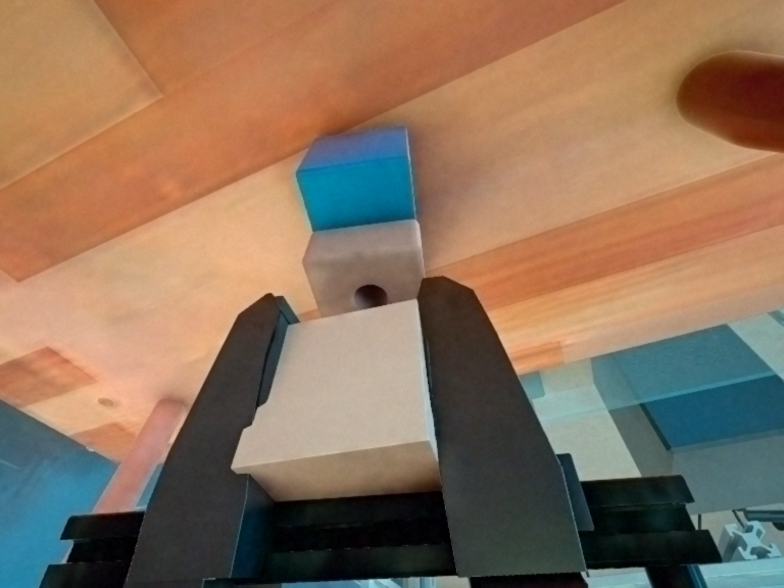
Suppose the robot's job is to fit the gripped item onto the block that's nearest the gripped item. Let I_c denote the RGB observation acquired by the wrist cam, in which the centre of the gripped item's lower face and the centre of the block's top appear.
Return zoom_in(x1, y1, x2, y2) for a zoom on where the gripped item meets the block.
zoom_in(180, 130, 570, 520)
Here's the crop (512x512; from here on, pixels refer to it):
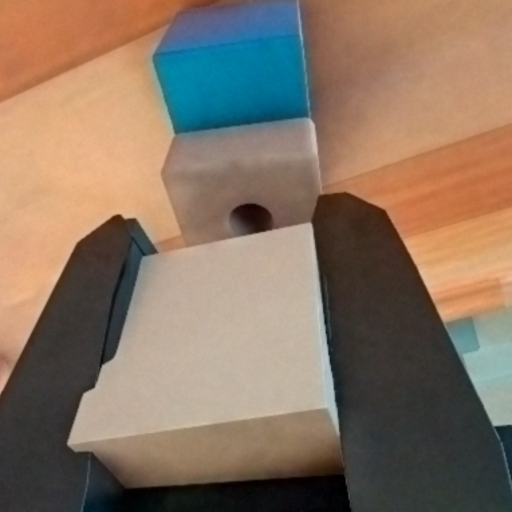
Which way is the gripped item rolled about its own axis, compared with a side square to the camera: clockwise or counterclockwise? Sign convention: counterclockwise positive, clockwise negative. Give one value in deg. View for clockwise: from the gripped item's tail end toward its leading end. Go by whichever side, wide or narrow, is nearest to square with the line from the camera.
20
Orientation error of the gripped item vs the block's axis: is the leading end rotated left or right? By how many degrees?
Left, 1°
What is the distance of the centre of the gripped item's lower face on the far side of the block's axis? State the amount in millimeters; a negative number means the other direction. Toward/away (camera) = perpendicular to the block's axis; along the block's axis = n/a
0
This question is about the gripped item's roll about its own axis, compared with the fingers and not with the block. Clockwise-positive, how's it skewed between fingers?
-6°
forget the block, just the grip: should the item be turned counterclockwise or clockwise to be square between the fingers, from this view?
clockwise
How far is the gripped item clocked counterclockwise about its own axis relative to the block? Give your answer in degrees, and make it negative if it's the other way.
7
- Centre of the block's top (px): (249, 221)
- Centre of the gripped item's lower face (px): (244, 300)
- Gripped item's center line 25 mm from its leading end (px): (235, 450)
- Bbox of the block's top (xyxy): [155, 150, 330, 278]
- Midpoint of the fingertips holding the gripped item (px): (243, 248)
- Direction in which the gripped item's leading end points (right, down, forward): [-0.01, -0.65, 0.76]
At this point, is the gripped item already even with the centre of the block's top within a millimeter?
No
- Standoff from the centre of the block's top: 21 mm
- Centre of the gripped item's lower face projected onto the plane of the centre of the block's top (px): (250, 222)
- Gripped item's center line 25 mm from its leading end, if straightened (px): (232, 448)
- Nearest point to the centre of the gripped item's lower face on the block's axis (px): (243, 299)
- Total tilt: 2°
